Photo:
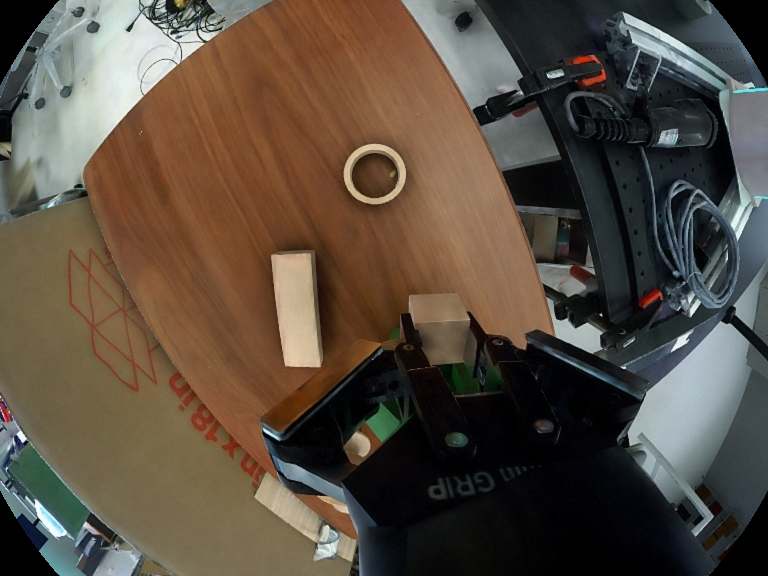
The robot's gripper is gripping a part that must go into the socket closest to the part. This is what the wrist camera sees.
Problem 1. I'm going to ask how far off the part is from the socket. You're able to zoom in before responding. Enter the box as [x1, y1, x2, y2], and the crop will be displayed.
[350, 280, 500, 430]
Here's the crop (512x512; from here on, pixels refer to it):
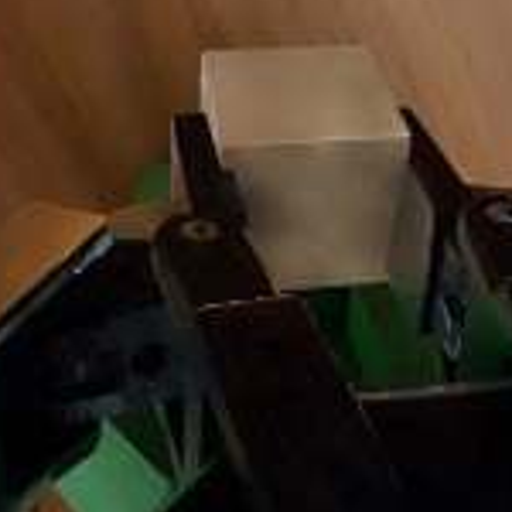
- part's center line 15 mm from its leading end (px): (294, 161)
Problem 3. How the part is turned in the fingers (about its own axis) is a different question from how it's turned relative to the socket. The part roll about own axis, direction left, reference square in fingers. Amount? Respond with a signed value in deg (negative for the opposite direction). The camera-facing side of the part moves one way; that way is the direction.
-0.4
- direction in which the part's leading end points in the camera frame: [0.02, 0.89, 0.45]
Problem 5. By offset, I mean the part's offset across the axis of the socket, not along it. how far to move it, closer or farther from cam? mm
closer, 7.9 mm
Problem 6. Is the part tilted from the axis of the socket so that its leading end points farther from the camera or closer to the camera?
farther
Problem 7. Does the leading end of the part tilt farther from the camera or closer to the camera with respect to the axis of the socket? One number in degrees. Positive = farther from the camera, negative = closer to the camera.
9.7
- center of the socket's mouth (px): (280, 331)
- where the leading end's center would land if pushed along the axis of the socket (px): (282, 306)
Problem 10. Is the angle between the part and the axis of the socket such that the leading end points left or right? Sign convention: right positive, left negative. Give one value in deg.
-1.0
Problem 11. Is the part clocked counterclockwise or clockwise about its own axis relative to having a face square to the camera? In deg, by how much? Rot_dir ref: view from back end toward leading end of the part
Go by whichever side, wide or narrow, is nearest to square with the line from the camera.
13.1 degrees counterclockwise
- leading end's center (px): (287, 234)
